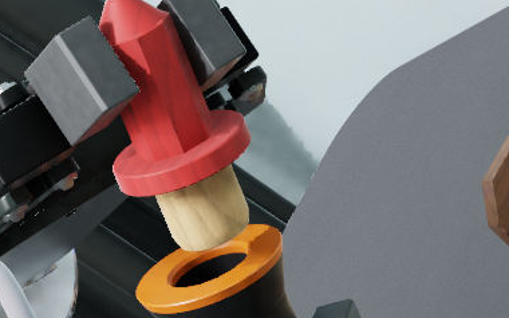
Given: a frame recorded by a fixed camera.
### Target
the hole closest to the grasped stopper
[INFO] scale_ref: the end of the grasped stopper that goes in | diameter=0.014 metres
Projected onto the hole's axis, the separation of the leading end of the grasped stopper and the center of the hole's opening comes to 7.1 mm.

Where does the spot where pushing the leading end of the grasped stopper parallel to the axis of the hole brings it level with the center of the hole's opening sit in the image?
(230, 269)
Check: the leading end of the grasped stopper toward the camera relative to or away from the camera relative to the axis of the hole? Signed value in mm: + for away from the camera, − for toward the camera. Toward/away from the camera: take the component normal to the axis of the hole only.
-7.0
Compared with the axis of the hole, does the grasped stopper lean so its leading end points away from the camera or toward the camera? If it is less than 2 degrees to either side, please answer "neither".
neither
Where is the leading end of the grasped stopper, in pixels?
(215, 234)
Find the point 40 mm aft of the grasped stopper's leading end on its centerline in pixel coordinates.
(129, 25)
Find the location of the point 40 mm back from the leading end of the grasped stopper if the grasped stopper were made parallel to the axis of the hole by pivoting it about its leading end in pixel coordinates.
(124, 27)
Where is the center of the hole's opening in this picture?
(208, 263)
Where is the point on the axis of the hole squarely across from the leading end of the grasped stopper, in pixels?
(192, 229)
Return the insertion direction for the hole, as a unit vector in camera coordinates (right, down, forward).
[0.38, 0.86, 0.34]
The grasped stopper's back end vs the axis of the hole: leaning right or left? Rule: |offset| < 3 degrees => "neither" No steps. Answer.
neither
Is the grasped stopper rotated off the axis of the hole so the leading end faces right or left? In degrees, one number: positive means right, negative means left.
-1.1
